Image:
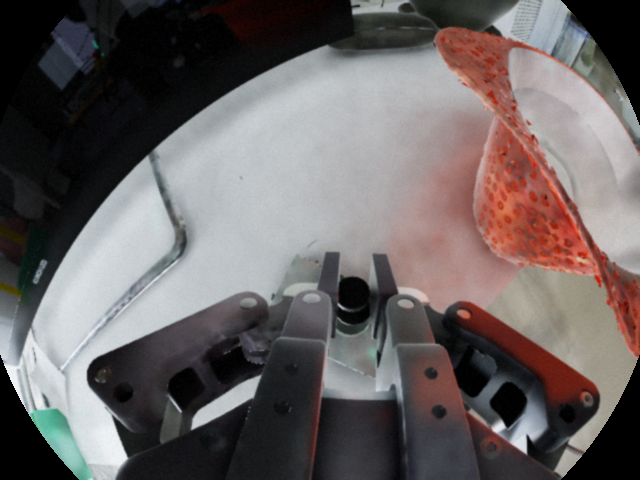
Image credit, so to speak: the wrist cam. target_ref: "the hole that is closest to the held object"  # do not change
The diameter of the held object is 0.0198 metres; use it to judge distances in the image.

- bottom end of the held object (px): (353, 308)
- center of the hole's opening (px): (350, 315)
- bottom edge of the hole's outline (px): (350, 337)
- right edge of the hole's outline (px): (371, 315)
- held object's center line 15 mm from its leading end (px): (352, 297)
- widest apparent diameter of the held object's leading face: 38 px
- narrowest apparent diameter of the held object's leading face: 35 px
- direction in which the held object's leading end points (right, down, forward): [0.15, 0.59, 0.79]
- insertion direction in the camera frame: [0.17, 0.30, 0.94]
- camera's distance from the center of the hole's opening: 12.9 cm
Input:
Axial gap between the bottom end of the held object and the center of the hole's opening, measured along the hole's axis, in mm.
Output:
Can't tell exactly from nearly end-on: about 0 to 12 mm. A look from the side would settle it.
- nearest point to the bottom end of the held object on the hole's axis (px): (349, 316)
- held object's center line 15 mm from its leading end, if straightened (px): (352, 307)
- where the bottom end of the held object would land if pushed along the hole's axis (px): (353, 308)
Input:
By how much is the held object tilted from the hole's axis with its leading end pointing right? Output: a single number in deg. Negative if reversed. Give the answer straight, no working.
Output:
0
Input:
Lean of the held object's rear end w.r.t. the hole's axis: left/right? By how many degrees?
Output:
0 degrees
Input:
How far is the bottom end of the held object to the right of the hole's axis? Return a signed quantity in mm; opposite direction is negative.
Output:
+2
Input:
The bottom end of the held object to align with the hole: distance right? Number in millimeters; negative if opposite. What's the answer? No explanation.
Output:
-2
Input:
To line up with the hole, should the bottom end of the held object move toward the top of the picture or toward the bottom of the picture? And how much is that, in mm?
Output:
down, 4 mm
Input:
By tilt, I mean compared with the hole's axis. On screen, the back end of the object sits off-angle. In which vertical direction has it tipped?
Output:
Up
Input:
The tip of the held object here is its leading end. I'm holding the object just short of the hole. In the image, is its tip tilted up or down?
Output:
Down
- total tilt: 19 degrees
